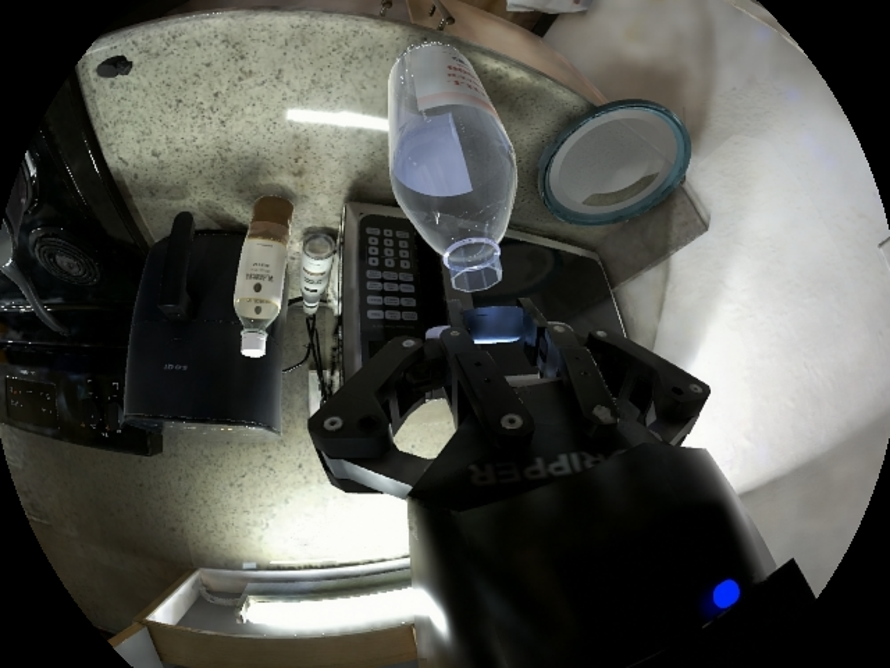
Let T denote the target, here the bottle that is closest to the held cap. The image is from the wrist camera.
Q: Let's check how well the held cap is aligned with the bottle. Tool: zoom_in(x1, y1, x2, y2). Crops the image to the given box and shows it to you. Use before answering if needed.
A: zoom_in(400, 230, 540, 370)
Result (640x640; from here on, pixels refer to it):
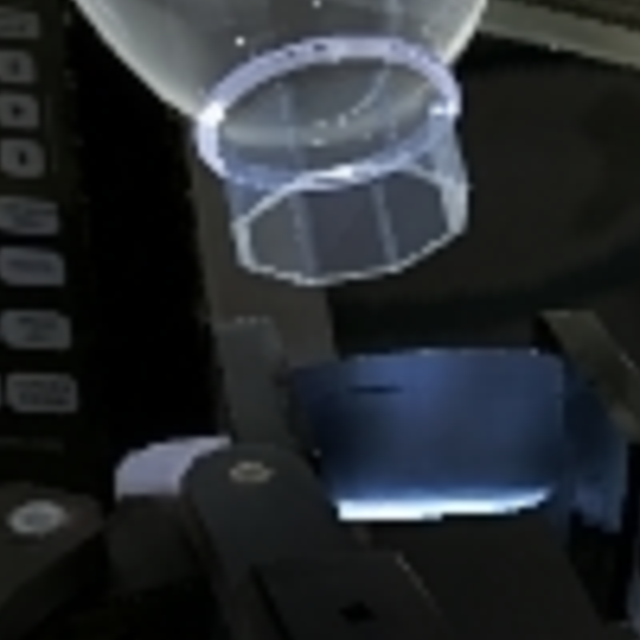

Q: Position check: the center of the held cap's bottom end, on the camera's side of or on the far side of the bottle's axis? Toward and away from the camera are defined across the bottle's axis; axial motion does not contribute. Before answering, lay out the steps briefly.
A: Leading end at (415, 368), bottle at (352, 227)
Gap along the axis ≈ 13.0 mm
Pushed straight on, it lands at (395, 267)
Its miss has a component of 47.1 px away from the camera
Scale that way ≈ 4.03 px/mm
Offset = 47.1 / 4.03 = 11.7 mm
Answer: Far side

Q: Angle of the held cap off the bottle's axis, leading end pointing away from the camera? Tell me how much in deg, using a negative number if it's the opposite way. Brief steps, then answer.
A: If it were straight, the held cap would be seen about 68° from end-on
It's seen about 83° from end-on
Its back end leans 83 - 68 = 15° away from the camera, so its leading end points towards the camera
Answer: -15
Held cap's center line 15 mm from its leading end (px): (424, 500)
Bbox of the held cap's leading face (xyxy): [272, 345, 559, 386]
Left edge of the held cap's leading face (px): (271, 377)
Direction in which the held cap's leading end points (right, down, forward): [-0.05, -1.00, 0.06]
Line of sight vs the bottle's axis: 62°
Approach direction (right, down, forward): [-0.13, -0.93, 0.33]
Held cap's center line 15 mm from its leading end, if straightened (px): (440, 492)
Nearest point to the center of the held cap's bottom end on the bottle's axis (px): (373, 333)
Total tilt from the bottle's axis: 16°
